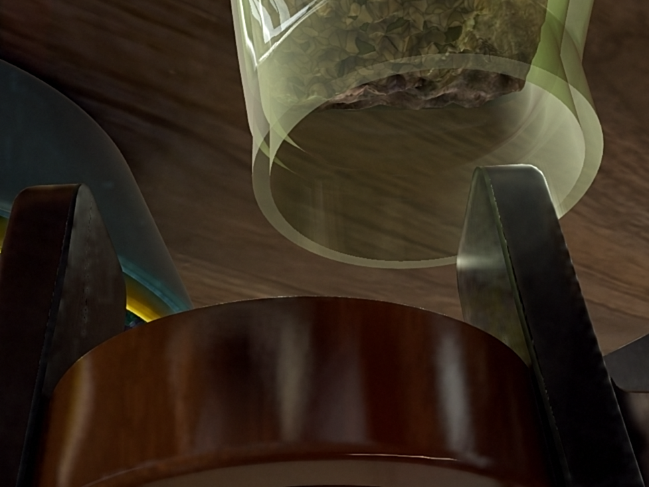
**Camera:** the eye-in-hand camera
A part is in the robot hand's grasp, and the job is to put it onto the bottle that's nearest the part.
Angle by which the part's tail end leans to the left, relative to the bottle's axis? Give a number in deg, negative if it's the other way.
-1
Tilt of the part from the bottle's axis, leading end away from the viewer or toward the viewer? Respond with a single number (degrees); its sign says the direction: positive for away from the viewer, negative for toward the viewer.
6
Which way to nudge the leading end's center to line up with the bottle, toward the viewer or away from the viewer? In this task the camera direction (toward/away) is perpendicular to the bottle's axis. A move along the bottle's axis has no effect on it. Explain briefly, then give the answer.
Leading end at x=299, y=426, bottle at x=425, y=181
Gap along the axis ≈ 26.3 mm
Pushed straight on, it lands at x=295, y=201
Its miss has a component of 10.4 px away from the viewer
Scale that way ≈ 5.22 px/mm
Offset = 10.4 / 5.22 = 2.0 mm
=> toward
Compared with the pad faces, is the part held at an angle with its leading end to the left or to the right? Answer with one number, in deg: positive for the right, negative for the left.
0
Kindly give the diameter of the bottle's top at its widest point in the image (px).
352
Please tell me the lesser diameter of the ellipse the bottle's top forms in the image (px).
212
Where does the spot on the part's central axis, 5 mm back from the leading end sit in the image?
x=301, y=478
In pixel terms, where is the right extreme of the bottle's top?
x=601, y=166
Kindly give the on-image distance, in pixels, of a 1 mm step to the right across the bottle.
9.0
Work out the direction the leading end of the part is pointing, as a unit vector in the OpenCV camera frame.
[-0.07, -0.78, 0.63]
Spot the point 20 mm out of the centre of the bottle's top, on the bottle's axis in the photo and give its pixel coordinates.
x=448, y=346
